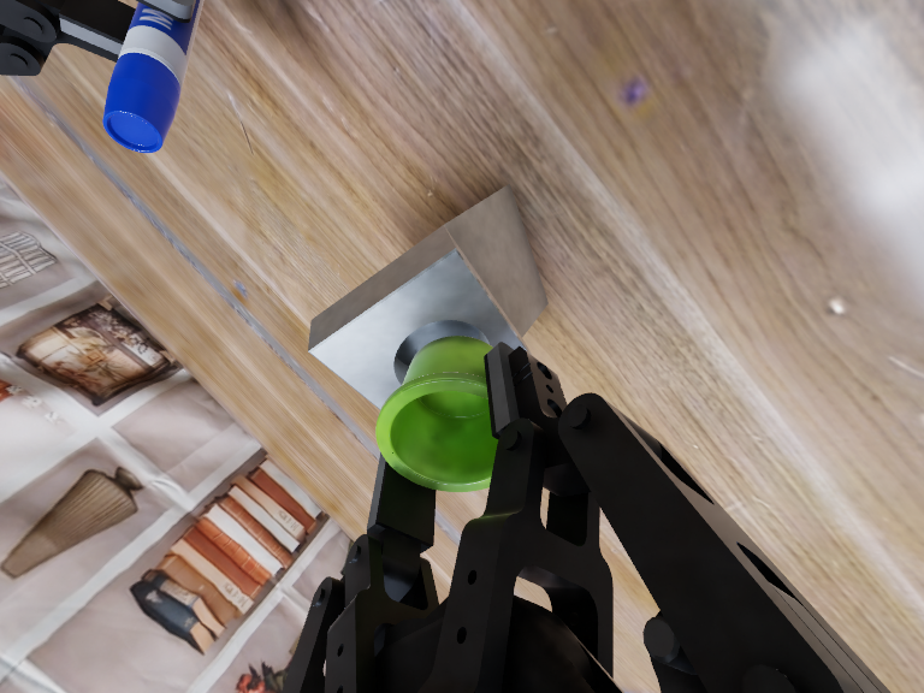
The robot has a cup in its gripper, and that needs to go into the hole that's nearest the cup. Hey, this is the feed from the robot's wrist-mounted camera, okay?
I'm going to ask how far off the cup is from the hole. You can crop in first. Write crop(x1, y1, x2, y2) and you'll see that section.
crop(360, 250, 590, 480)
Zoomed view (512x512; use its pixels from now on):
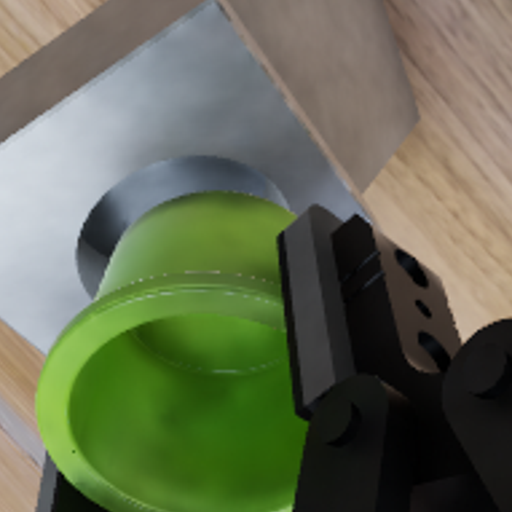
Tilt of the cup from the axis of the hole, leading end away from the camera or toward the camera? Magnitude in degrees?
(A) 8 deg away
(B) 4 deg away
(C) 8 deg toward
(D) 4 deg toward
A
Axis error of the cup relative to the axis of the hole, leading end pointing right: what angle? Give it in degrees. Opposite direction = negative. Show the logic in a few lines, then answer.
Leading end at (221, 284)
30 mm back along its center line: (211, 403)
If it were straight, that would be at (264, 410)
The difference has a component of 48.5 px left
At about 6.54 px/mm, that's 48.5 / 6.54 = 7.4 mm
Its back end leans asin(7.4 / 30) = 14° that way, so its leading end points right
Final answer: 14
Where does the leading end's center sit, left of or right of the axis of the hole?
Right
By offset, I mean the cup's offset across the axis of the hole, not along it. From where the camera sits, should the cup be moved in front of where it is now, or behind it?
behind
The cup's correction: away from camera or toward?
Away from the camera.
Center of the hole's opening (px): (186, 248)
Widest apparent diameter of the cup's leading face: 225 px
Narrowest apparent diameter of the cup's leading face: 180 px
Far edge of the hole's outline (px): (211, 323)
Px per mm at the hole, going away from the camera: 3.8
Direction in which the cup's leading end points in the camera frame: [0.05, -0.54, 0.84]
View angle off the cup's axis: 37 deg
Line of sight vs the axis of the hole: 40 deg
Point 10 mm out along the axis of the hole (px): (196, 280)
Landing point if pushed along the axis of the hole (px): (199, 219)
